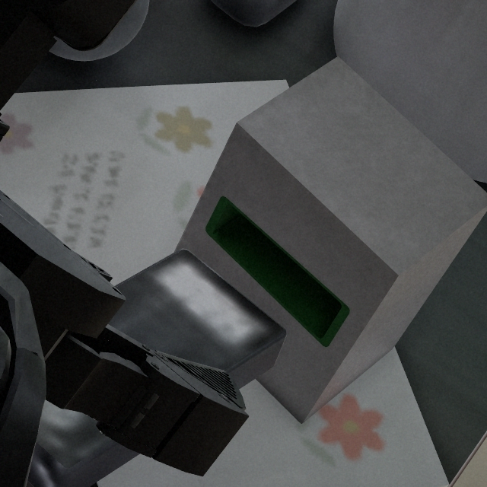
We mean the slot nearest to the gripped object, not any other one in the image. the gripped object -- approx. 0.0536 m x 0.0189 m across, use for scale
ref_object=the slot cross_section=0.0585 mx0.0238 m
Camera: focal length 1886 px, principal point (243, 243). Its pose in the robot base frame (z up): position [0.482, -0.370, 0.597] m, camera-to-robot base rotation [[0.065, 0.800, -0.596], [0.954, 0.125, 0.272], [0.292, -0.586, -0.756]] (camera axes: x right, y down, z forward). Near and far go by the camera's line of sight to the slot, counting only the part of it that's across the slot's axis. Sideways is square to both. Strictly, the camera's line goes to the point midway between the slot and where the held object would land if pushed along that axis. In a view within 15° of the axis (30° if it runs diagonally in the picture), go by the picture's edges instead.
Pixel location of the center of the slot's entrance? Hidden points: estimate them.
(275, 269)
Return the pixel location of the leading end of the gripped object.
(231, 302)
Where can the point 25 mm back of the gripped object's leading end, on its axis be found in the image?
(184, 331)
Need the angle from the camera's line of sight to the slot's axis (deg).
52°
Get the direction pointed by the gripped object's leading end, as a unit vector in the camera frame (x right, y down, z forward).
[0.66, -0.38, 0.65]
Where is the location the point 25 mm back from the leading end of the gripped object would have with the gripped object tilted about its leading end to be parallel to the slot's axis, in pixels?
(185, 336)
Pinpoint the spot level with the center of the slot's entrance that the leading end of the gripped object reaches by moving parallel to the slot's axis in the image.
(275, 270)
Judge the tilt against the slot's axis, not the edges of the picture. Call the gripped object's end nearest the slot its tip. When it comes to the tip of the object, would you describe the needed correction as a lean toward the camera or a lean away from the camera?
Toward
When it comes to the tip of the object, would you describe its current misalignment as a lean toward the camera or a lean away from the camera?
Away
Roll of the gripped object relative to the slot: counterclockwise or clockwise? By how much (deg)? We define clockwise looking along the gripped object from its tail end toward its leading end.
counterclockwise, 8°
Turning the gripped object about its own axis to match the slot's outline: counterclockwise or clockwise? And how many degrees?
clockwise, 8°
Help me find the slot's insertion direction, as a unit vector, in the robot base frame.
[-0.69, 0.72, 0.00]
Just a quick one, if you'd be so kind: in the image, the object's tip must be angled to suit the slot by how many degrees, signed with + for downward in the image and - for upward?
-4°
